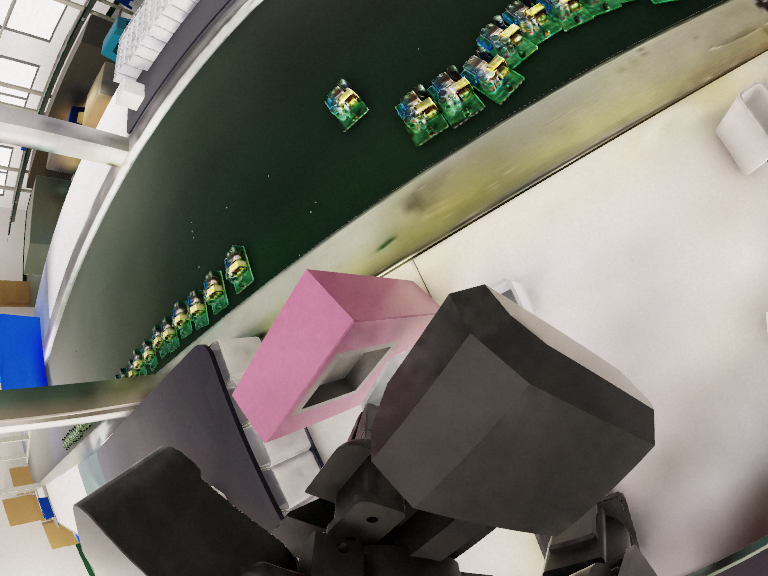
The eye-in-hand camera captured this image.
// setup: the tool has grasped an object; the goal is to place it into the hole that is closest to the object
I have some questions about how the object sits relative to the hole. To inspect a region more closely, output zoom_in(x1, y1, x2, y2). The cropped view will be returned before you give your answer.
zoom_in(260, 210, 490, 440)
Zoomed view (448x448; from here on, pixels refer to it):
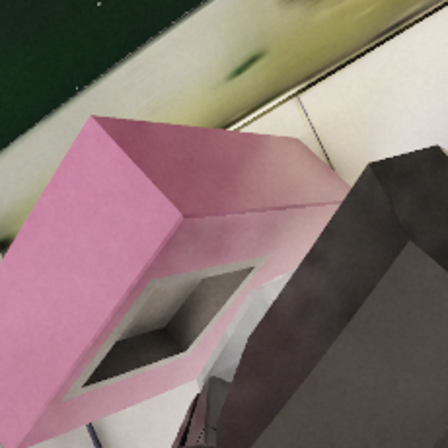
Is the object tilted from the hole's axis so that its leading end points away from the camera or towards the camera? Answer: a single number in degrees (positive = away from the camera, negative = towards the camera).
2
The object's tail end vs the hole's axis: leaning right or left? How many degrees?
4° right
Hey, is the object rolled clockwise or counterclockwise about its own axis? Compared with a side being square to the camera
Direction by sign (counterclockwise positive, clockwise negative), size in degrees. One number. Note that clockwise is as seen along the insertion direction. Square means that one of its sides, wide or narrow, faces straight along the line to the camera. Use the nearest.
35
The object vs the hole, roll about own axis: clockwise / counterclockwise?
counterclockwise
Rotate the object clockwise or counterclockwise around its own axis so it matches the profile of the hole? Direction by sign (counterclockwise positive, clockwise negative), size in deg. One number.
-10
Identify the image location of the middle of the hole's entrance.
(173, 324)
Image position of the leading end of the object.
(274, 308)
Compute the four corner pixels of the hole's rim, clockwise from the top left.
(155, 288), (255, 266), (186, 351), (80, 388)
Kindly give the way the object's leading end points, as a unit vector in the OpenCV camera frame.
[-0.71, -0.58, 0.41]
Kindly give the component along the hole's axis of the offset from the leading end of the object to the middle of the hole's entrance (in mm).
14.8
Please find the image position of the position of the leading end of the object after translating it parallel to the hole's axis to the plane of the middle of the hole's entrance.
(237, 270)
